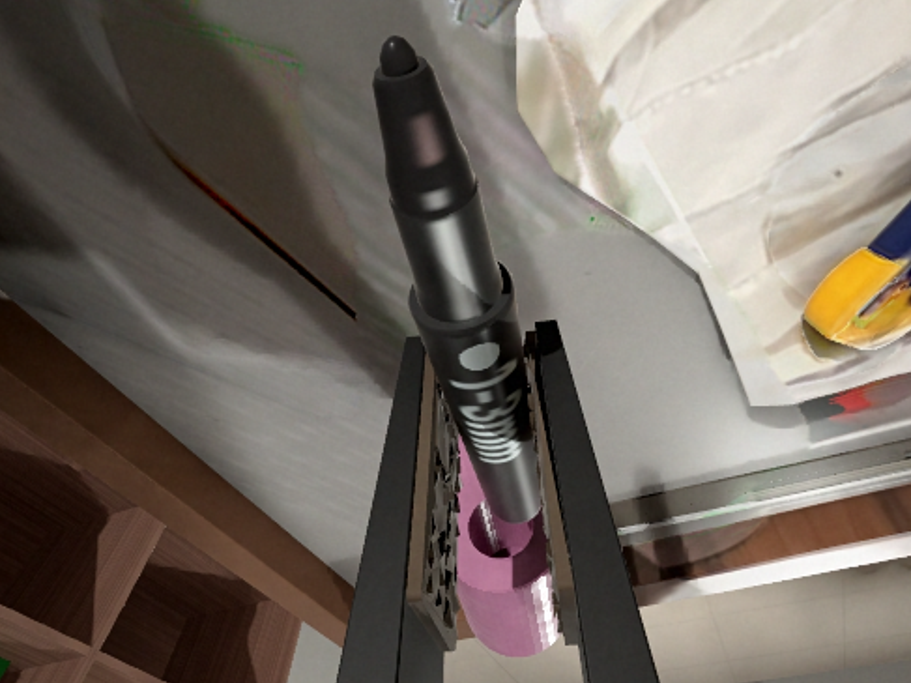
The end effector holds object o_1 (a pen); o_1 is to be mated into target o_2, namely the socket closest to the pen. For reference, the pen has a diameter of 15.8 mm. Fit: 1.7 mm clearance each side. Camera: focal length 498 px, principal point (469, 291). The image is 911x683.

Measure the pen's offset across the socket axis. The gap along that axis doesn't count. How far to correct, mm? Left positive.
6 mm

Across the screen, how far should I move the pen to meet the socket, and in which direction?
6 mm to the left

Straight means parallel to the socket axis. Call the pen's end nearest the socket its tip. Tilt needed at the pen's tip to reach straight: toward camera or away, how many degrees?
Toward, 14°

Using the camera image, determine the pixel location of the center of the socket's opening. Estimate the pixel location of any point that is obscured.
(500, 525)

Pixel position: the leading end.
(515, 496)

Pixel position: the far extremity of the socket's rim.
(494, 496)

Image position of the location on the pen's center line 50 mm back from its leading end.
(492, 411)

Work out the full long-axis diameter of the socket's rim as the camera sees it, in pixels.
66 px

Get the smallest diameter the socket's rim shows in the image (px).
62 px

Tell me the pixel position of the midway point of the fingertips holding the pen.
(489, 374)

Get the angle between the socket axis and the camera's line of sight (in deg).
31 degrees

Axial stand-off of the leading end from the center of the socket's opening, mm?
13 mm

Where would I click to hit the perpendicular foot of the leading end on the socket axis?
(494, 499)

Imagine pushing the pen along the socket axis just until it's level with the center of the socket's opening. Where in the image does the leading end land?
(520, 521)
